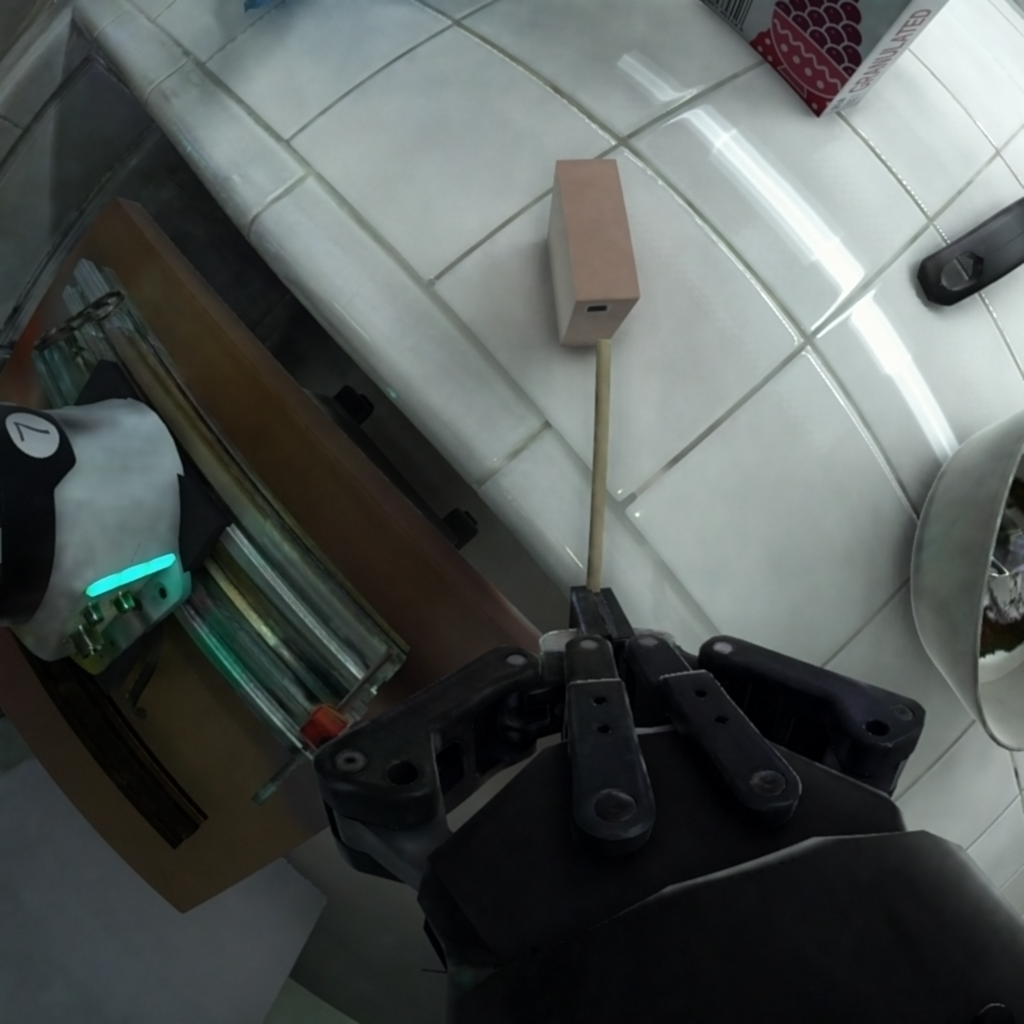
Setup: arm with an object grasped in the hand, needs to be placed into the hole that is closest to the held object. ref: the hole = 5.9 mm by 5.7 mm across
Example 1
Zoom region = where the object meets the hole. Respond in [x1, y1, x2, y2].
[480, 260, 680, 460]
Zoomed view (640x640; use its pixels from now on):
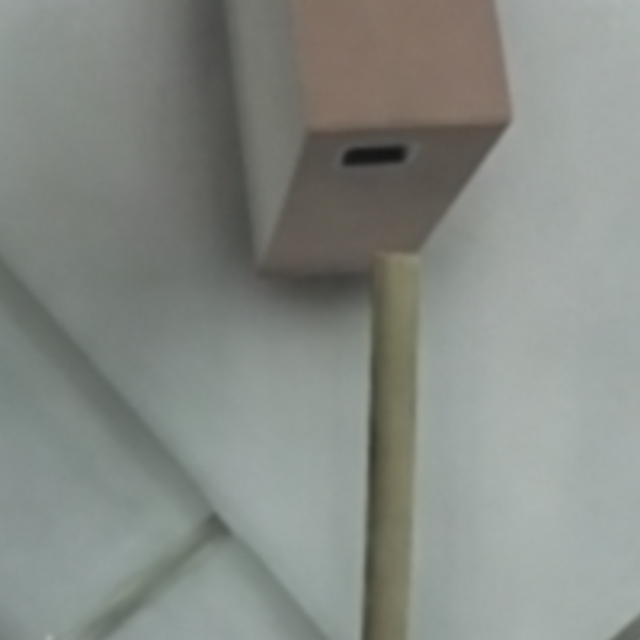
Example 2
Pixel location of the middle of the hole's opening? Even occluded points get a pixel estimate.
[376, 155]
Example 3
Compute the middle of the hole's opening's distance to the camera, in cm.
14.8 cm
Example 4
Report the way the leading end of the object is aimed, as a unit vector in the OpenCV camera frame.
[-0.01, -0.94, -0.35]
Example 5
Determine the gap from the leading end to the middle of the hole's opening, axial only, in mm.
9
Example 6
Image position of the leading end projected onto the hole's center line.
[388, 255]
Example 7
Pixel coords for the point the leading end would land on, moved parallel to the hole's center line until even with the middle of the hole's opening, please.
[383, 155]
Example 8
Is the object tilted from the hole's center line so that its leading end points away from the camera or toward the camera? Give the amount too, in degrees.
15 degrees toward
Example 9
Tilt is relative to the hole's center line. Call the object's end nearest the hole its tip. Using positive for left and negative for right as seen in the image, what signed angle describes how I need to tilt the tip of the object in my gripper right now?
8°
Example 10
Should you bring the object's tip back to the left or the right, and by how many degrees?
The left, 8°
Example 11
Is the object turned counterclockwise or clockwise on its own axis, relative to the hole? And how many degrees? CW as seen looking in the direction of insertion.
Hard to tell from this view: somewhere between 16 degrees clockwise and 17 degrees counterclockwise. A closer look or another angle would help.
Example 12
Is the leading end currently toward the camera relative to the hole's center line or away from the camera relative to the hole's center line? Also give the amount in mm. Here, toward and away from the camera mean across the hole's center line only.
0 mm
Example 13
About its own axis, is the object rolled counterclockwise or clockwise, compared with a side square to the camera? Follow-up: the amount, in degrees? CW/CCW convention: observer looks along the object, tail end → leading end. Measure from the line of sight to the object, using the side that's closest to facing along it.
Unclear from this view: somewhere between 26 degrees clockwise and 7 degrees counterclockwise. I'd look again from closer, or from another side.
